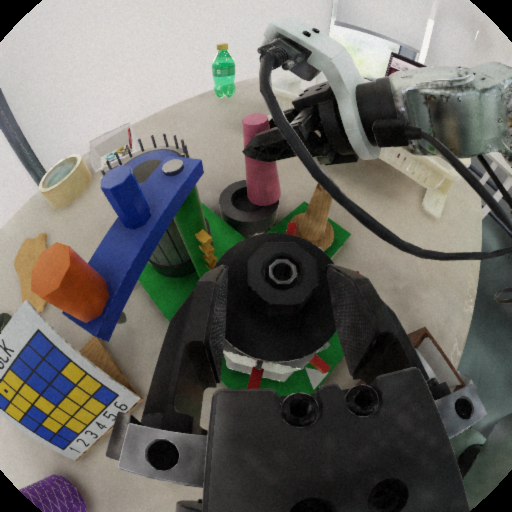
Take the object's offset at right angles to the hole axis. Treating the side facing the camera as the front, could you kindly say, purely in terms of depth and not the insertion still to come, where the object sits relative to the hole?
Behind it
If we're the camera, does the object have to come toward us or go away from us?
toward us
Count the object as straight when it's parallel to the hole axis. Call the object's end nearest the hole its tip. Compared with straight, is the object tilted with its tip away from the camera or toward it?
It's tilted with its tip away from the camera.
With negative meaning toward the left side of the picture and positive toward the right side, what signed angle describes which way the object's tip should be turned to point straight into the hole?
-7°
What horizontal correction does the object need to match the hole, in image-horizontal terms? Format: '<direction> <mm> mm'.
left 18.9 mm
